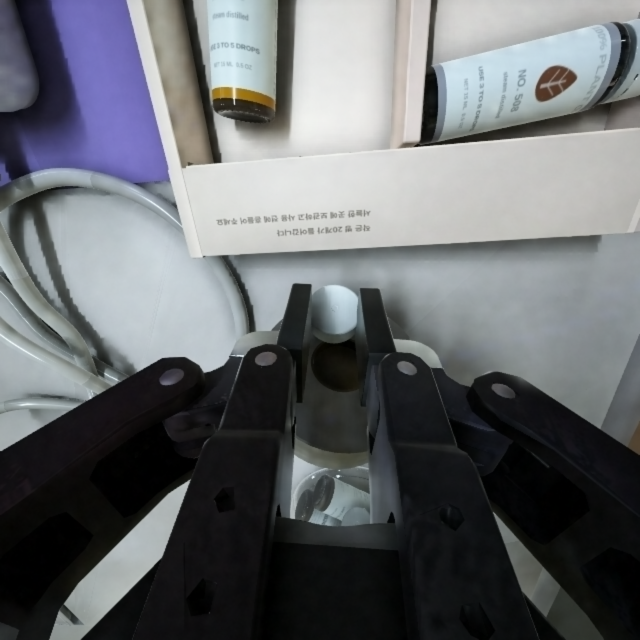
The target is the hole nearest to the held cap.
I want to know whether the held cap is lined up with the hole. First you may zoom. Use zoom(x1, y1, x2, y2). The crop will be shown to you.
zoom(270, 290, 410, 430)
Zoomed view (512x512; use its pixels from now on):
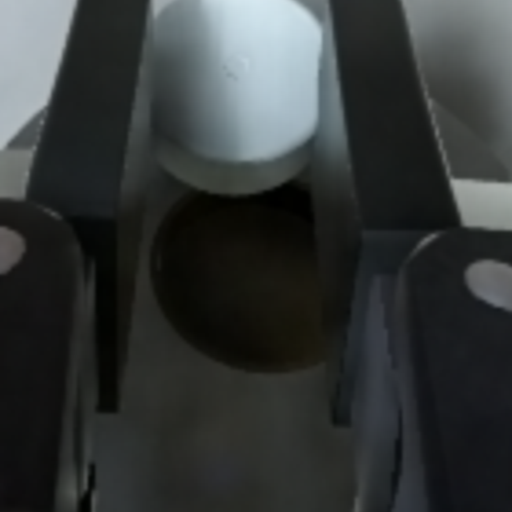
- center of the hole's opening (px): [262, 266]
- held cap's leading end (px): [232, 104]
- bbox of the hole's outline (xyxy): [159, 179, 366, 363]
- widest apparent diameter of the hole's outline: 210 px
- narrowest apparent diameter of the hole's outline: 182 px
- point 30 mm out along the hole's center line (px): [299, 111]
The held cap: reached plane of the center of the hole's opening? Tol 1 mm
no
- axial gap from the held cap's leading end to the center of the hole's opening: 15 mm
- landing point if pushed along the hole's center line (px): [222, 175]
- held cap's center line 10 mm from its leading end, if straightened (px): [241, 47]
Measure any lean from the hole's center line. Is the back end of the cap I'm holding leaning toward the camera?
Yes.
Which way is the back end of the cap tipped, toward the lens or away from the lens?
Toward the lens
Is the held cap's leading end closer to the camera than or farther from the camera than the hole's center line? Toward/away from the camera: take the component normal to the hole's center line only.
farther
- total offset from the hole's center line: 13 mm
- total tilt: 15 degrees
